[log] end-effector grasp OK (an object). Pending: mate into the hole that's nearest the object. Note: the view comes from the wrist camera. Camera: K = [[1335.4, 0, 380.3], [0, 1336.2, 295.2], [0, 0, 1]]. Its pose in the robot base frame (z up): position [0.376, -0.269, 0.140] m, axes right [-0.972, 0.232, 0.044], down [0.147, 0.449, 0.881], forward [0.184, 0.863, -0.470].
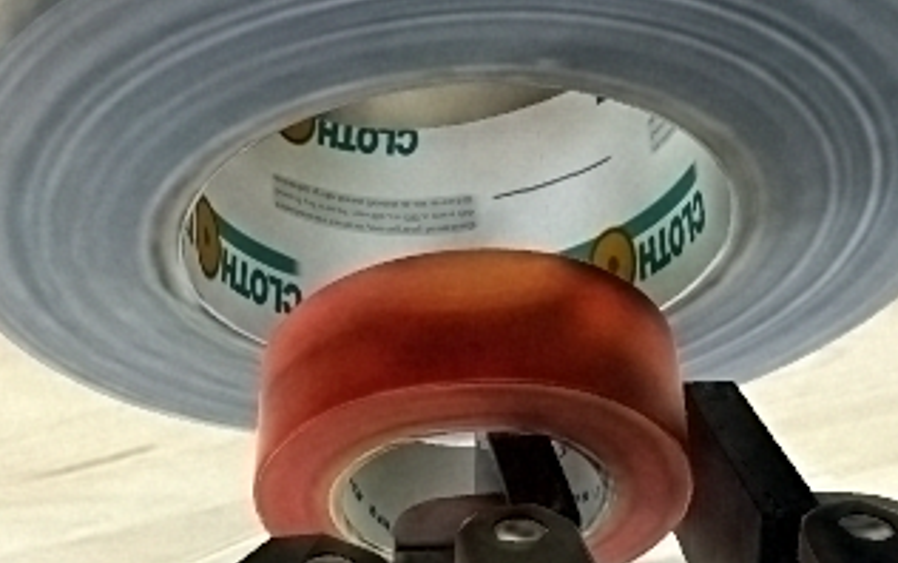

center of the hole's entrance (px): [455, 252]
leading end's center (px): [468, 378]
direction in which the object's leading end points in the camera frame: [-0.01, -0.78, 0.62]
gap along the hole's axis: 18.5 mm
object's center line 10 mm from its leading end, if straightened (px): [474, 450]
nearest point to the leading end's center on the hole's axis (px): [465, 375]
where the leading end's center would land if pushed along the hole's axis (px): [458, 255]

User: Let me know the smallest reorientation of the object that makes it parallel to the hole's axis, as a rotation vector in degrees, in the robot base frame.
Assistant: [-10, 1, 0]

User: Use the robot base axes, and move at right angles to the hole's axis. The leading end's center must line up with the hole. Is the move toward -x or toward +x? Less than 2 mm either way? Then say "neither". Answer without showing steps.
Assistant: neither

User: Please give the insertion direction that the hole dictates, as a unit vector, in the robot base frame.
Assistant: [0.00, 0.00, -1.00]

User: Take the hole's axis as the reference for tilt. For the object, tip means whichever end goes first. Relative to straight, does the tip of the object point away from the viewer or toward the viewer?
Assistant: away

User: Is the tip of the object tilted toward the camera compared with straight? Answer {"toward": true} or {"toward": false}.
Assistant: {"toward": false}

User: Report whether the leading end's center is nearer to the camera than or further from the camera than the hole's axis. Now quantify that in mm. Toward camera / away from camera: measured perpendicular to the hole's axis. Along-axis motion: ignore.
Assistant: further, 0.9 mm

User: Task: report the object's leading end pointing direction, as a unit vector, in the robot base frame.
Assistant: [0.01, 0.18, -0.98]
